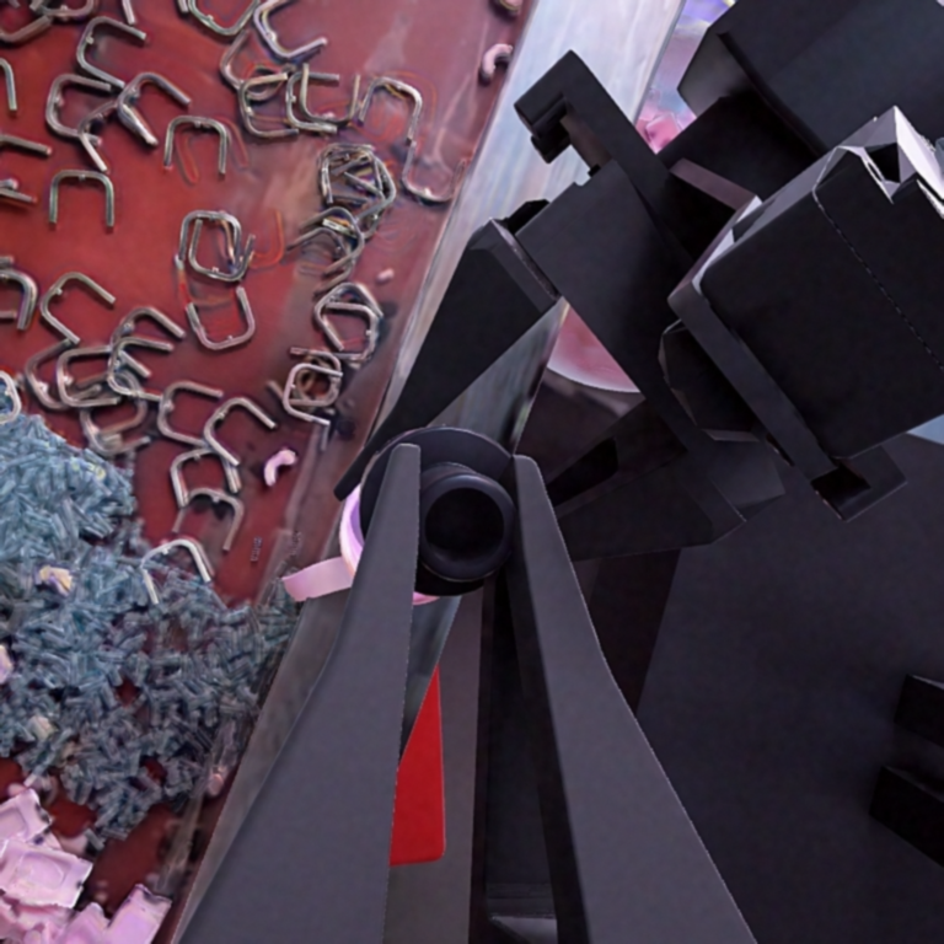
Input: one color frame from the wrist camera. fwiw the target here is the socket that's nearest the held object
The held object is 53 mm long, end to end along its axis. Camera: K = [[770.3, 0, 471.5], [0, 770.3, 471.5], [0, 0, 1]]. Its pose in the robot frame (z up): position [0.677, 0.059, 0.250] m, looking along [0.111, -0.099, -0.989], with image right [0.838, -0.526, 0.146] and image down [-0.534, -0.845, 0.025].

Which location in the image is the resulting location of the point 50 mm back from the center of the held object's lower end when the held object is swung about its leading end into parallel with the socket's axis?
[463, 518]
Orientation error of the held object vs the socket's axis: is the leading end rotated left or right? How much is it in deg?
0°
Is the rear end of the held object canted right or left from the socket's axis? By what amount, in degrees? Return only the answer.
0°
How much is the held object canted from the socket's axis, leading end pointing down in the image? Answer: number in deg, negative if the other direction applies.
-1
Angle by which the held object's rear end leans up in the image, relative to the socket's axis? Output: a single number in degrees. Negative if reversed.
-1
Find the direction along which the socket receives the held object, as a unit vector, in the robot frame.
[0.00, 0.00, -1.00]
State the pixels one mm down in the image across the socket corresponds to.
4.5
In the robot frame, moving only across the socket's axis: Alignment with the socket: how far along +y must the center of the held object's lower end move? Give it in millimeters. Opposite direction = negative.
-6.8
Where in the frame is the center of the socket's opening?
[410, 536]
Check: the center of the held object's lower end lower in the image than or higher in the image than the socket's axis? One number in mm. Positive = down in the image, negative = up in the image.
-9.6
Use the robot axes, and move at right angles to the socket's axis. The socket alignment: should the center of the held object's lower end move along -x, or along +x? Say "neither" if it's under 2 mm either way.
-x
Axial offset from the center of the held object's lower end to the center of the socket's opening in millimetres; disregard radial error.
Can't tell exactly from nearly end-on: roughly 9 to 27 mm. A side view would help.
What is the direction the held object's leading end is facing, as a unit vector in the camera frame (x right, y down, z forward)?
[-0.14, -0.04, 0.99]
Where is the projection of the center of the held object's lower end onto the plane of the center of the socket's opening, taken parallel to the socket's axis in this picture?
[421, 492]
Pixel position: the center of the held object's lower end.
[428, 497]
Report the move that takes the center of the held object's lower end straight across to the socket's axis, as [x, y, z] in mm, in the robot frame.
[-7.2, -6.8, 0.0]
